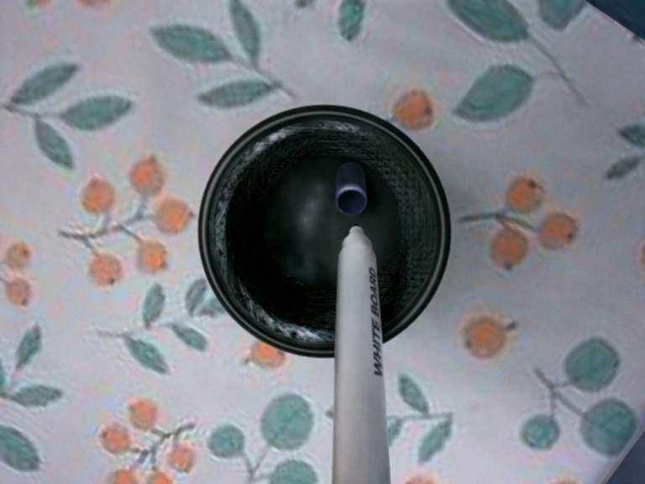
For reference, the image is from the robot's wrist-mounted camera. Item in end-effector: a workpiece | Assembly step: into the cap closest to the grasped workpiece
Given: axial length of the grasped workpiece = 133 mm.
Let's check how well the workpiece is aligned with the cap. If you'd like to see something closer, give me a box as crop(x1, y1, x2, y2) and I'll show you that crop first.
crop(300, 170, 420, 290)
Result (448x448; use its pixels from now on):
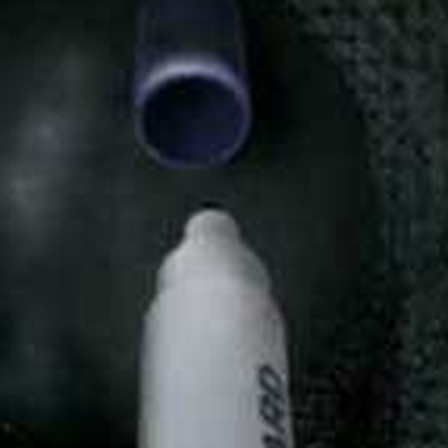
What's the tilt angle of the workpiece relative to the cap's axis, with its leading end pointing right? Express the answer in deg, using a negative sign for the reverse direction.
1
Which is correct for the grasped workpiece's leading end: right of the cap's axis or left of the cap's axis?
right
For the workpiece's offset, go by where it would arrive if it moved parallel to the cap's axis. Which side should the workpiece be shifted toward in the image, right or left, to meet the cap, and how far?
Left, 2.0 mm
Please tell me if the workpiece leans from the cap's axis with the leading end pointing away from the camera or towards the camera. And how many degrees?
3 deg away
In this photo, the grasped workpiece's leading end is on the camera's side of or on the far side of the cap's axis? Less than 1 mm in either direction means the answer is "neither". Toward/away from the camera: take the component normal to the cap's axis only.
camera's side
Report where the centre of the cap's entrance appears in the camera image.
(191, 121)
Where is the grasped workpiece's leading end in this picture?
(210, 206)
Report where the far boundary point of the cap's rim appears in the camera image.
(193, 163)
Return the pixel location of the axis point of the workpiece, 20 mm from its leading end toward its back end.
(212, 299)
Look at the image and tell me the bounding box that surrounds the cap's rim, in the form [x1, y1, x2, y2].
[142, 78, 241, 162]
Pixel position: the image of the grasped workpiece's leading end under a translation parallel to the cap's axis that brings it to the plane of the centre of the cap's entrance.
(206, 108)
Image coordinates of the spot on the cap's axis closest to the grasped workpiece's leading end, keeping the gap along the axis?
(194, 218)
